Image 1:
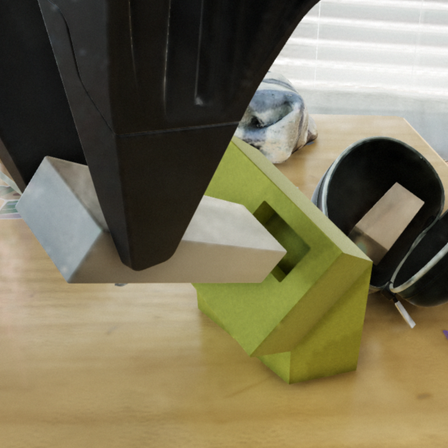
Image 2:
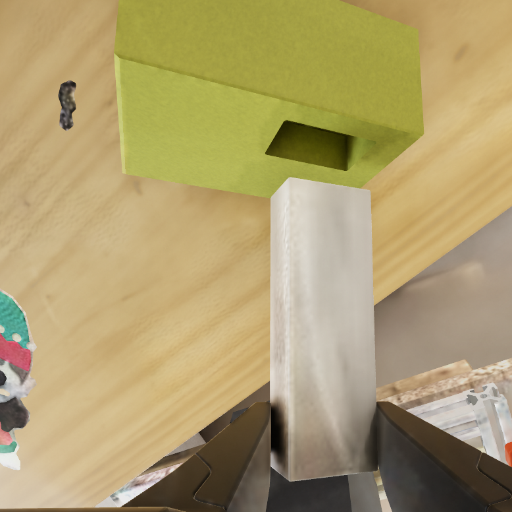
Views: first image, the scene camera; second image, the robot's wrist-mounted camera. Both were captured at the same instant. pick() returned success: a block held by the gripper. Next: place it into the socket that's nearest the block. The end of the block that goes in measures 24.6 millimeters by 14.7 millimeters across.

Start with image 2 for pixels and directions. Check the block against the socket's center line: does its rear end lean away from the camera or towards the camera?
Away
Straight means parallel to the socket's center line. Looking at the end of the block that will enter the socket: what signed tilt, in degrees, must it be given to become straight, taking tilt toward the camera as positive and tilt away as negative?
-3°
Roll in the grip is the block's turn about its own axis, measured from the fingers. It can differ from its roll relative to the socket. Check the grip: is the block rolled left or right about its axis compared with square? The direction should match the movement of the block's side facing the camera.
Right
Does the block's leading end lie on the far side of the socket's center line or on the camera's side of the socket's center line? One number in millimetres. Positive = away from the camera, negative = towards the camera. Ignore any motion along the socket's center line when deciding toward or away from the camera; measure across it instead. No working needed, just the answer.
2.6
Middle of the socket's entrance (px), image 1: (272, 240)
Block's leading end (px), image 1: (252, 243)
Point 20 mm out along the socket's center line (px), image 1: (242, 232)
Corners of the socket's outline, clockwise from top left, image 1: (264, 199), (311, 248), (280, 283), (236, 234)
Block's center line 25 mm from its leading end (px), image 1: (206, 237)
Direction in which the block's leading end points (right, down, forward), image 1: [0.45, 0.02, 0.89]
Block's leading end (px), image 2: (319, 193)
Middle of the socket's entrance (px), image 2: (319, 148)
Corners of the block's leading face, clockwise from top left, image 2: (287, 175), (371, 189), (345, 207), (270, 196)
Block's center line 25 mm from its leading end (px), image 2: (320, 280)
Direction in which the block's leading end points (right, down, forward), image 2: [0.00, -0.99, 0.12]
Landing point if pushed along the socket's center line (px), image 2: (319, 153)
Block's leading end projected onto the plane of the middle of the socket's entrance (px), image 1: (269, 247)
